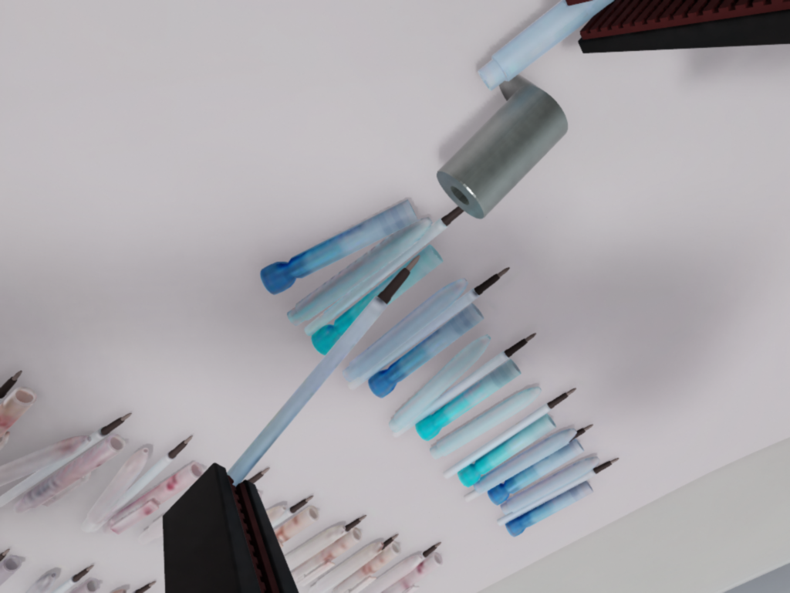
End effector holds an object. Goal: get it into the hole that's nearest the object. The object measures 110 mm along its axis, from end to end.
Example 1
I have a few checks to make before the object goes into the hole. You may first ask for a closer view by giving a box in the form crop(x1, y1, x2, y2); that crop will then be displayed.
crop(300, 110, 520, 330)
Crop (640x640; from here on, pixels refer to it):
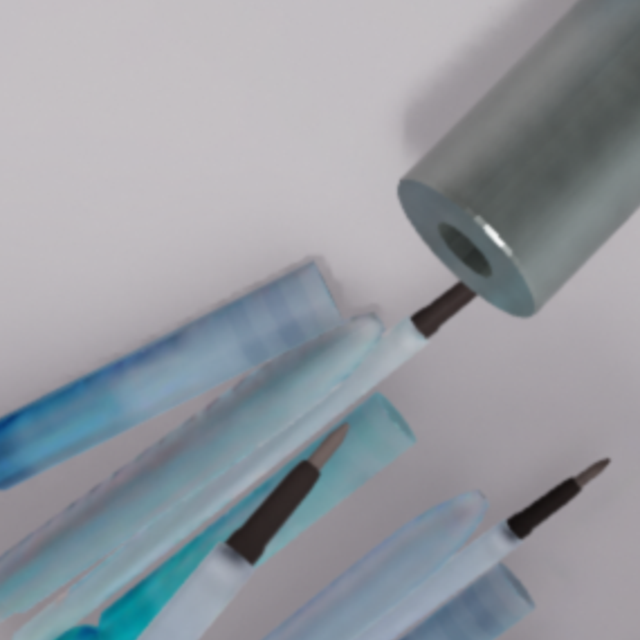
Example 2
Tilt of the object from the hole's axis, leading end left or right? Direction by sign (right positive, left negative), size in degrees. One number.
-4
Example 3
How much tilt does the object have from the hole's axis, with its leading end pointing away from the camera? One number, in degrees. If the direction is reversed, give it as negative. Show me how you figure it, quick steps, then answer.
If it were straight, the object would be seen about 82° from end-on
It's seen about 76° from end-on
Its tail end leans 82 - 76 = 6° towards the camera, so its leading end points away from the camera
Answer: 6
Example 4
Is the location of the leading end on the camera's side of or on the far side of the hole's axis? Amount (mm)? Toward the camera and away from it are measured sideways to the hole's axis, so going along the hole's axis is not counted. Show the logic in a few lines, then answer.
Leading end at (348, 423), hole at (464, 250)
Gap along the axis ≈ 25.1 mm
Pushed straight in, it lands at (492, 275)
Its miss has a component of 1.6 px towards the camera
Scale that way ≈ 2.36 px/mm
Offset = 1.6 / 2.36 = 0.7 mm
Answer: 0.7 mm to the camera's side
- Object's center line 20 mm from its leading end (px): (242, 549)
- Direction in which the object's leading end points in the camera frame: [0.63, -0.76, 0.16]
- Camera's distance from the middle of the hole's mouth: 18.4 cm
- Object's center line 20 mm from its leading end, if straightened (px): (231, 542)
